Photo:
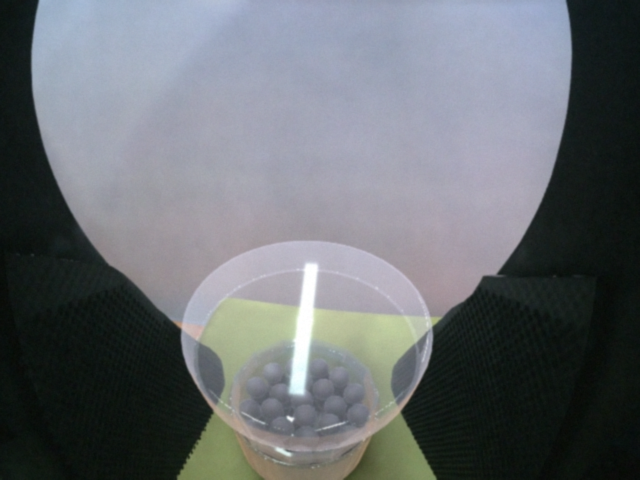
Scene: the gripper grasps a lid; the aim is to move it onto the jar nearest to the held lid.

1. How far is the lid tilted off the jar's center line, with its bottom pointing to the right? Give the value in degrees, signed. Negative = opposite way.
1
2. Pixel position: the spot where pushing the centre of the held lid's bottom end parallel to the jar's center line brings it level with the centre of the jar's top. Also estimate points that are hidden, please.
(305, 405)
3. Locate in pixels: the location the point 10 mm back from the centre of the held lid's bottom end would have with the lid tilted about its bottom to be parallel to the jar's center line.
(307, 311)
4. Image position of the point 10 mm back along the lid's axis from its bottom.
(306, 314)
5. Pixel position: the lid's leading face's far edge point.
(308, 268)
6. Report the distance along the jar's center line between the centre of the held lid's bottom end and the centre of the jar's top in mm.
34.2 mm
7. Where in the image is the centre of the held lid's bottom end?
(306, 340)
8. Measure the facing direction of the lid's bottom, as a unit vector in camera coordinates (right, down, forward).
[-0.03, 0.84, 0.54]
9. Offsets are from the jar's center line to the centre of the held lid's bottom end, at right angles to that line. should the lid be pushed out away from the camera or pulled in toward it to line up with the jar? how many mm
pushed out away from the camera, 7.0 mm
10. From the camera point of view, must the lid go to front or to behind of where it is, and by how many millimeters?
To behind, 7.0 mm
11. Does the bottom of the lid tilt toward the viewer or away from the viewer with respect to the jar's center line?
away
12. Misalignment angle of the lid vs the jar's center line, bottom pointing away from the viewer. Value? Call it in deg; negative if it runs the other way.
6
